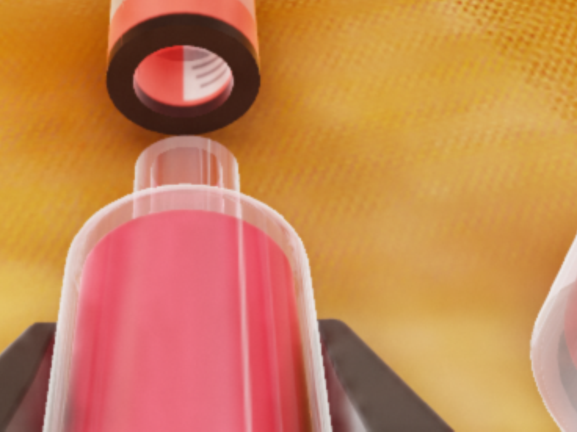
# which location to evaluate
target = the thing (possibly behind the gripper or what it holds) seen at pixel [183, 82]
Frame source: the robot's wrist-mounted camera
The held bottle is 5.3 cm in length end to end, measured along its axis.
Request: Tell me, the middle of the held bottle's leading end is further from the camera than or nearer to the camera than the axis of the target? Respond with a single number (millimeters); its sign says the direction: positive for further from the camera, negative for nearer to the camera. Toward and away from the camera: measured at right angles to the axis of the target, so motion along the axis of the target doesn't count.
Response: -2
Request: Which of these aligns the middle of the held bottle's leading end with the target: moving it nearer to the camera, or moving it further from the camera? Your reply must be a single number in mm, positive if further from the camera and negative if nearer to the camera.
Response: 2
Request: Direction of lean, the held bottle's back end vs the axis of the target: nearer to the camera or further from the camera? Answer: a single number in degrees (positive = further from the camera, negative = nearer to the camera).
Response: 0
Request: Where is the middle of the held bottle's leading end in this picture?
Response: [186, 170]
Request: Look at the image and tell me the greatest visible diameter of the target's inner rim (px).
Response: 100
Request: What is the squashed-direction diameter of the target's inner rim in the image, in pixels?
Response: 72
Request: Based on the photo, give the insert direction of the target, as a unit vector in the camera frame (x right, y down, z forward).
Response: [0.01, -0.67, 0.74]
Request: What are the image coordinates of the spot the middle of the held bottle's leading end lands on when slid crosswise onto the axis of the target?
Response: [183, 179]
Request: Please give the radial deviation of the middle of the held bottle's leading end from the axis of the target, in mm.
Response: 2
